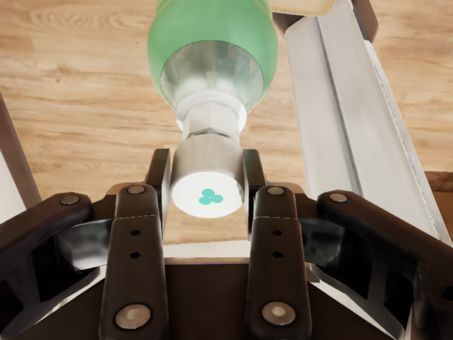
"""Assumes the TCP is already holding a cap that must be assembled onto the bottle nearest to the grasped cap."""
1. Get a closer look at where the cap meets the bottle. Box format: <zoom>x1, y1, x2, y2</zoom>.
<zoom>140, 80, 260, 200</zoom>
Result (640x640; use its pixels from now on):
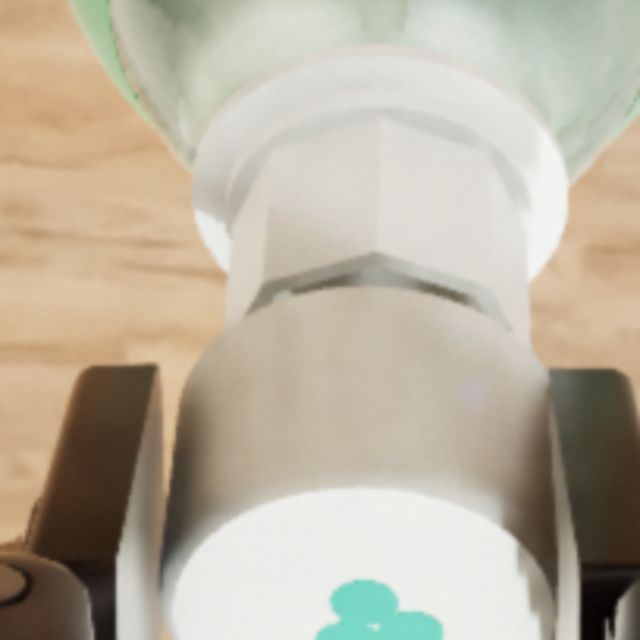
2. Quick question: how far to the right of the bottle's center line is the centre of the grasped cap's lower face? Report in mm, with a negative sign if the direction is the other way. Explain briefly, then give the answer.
Leading end at (370, 432), bottle at (377, 364)
Gap along the axis ≈ 7.2 mm
Pushed straight on, it lands at (373, 364)
Its miss has a component of 3.6 px left
Scale that way ≈ 12.51 px/mm
Offset = 3.6 / 12.51 = 0.3 mm
=> -0.3
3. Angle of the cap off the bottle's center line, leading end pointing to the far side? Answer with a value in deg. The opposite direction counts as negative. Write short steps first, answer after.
Leading end at (370, 432)
10 mm back along its center line: (367, 527)
If it were straight, that would be at (366, 533)
The difference has a component of 5.9 px to the near side
At about 8.33 px/mm, that's 5.9 / 8.33 = 0.7 mm
Its rear end leans asin(0.7 / 10) = 4° that way, so its leading end points to the far side
=> 4
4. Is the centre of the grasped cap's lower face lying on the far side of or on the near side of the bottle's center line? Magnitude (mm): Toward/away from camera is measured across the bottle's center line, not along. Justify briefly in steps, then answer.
Leading end at (370, 432), bottle at (377, 364)
Gap along the axis ≈ 7.2 mm
Pushed straight on, it lands at (373, 364)
Its miss has a component of 0.0 px to the near side
Scale that way ≈ 8.52 px/mm
Offset = 0.0 / 8.52 = 0.0 mm
=> 0.0 mm
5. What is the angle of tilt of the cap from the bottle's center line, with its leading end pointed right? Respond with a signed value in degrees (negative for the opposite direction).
0
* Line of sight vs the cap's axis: 45°
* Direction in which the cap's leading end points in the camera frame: [0.00, -0.72, 0.69]
